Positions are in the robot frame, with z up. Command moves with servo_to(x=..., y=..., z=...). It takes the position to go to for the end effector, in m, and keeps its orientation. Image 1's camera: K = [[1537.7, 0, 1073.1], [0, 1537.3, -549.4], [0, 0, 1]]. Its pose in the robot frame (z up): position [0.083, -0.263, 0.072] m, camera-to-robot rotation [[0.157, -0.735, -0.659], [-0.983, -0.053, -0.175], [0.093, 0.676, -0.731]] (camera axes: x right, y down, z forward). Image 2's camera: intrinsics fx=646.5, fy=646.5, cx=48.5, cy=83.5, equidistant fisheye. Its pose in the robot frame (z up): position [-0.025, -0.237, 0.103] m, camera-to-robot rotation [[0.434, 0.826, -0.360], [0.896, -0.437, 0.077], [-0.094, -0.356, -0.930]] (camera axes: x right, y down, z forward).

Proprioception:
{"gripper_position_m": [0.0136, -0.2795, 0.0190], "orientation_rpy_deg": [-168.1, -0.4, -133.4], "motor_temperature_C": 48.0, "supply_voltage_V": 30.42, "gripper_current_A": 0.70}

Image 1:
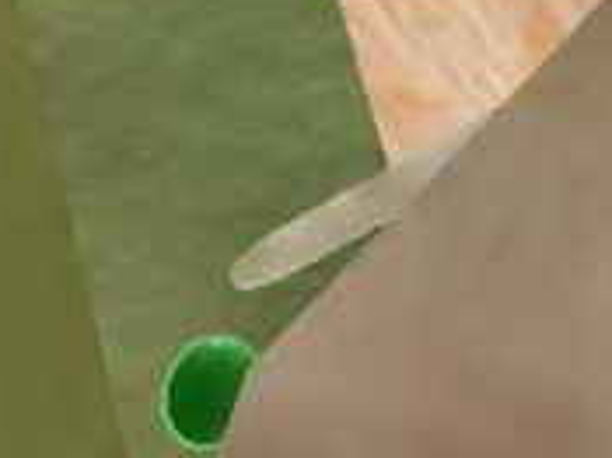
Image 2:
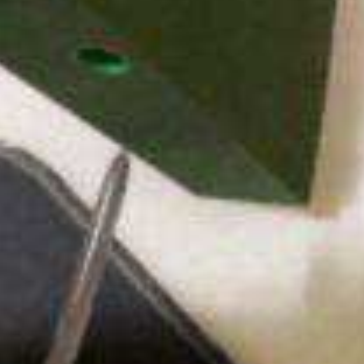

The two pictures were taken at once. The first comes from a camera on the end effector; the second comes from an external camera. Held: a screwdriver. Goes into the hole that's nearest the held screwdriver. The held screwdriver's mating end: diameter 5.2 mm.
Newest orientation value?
[-168.1, -0.4, -133.4]
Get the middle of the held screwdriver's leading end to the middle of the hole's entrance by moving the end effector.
servo_to(x=0.0032, y=-0.2773, z=0.0229)
